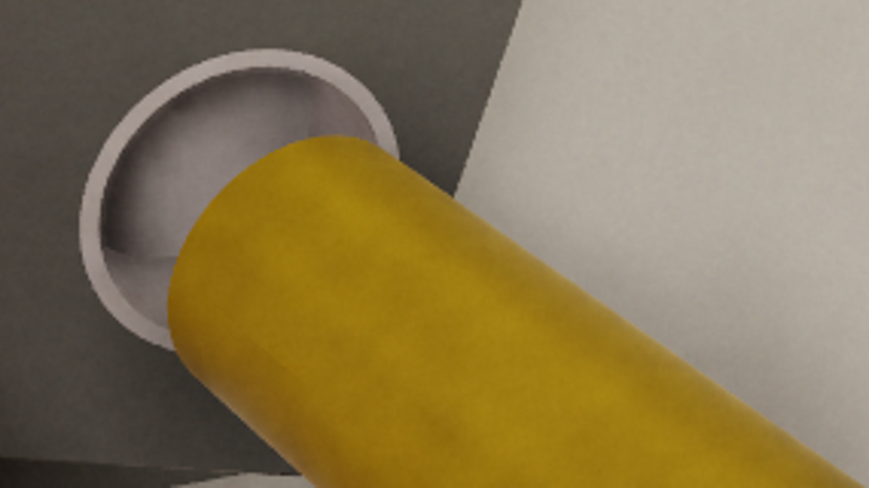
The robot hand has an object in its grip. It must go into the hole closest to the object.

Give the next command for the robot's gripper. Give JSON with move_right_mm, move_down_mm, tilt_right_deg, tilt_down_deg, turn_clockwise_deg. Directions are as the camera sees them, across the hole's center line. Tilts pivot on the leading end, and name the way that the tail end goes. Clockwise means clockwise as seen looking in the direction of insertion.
{"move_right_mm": -0.1, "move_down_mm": -1.0, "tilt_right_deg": -11, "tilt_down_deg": -7, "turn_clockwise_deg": 0}
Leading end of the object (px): [291, 261]
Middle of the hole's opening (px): [247, 204]
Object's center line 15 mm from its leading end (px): [414, 359]
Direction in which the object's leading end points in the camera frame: [-0.71, -0.33, 0.62]
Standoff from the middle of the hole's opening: 8.6 mm
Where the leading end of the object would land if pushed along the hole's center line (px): [250, 216]
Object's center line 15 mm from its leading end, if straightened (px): [374, 350]
